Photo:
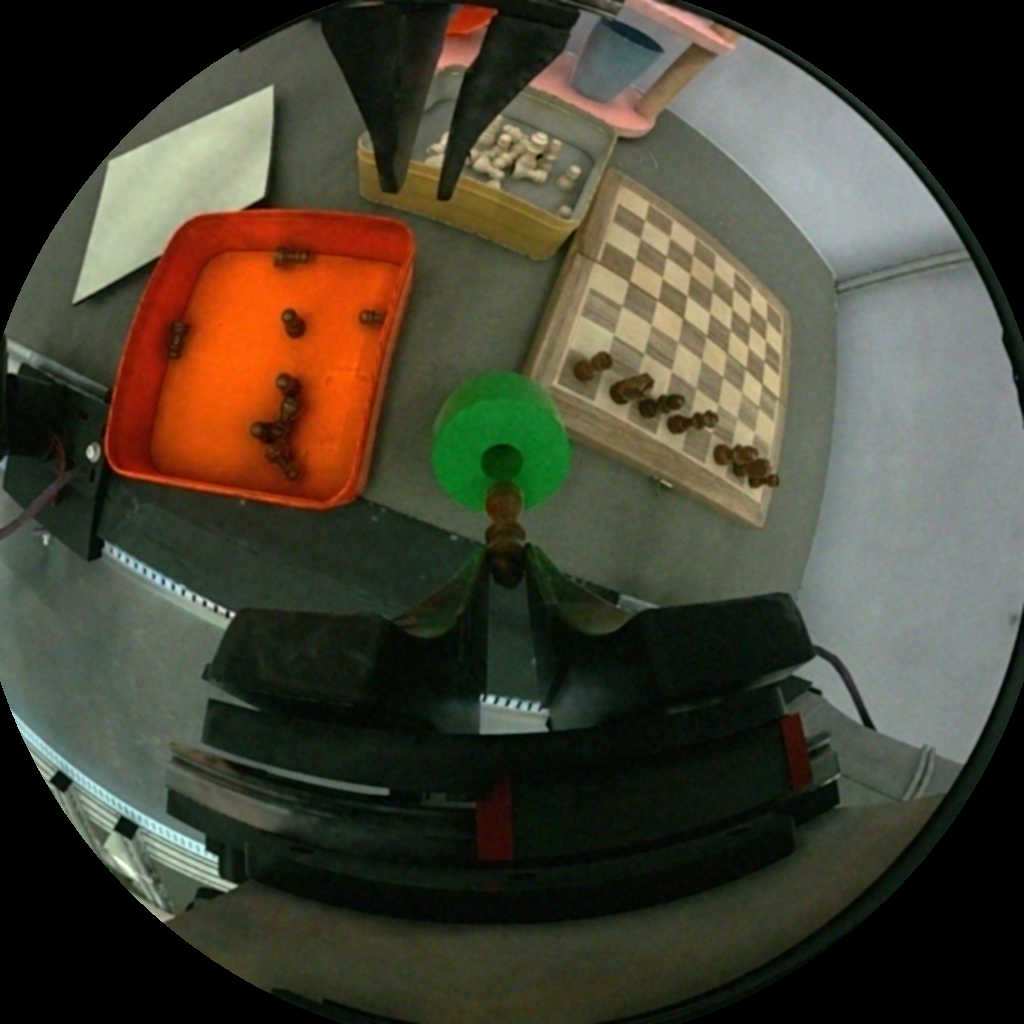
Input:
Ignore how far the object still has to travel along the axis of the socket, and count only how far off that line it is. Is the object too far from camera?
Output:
Yes
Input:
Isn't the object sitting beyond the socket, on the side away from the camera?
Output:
Yes
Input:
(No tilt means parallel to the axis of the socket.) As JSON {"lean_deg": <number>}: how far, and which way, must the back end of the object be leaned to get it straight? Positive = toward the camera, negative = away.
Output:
{"lean_deg": -4}
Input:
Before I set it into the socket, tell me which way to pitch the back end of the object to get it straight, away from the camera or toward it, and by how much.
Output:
Away from the camera by 4°
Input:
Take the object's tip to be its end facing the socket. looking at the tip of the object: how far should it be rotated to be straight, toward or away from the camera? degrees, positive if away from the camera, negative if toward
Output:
-4°
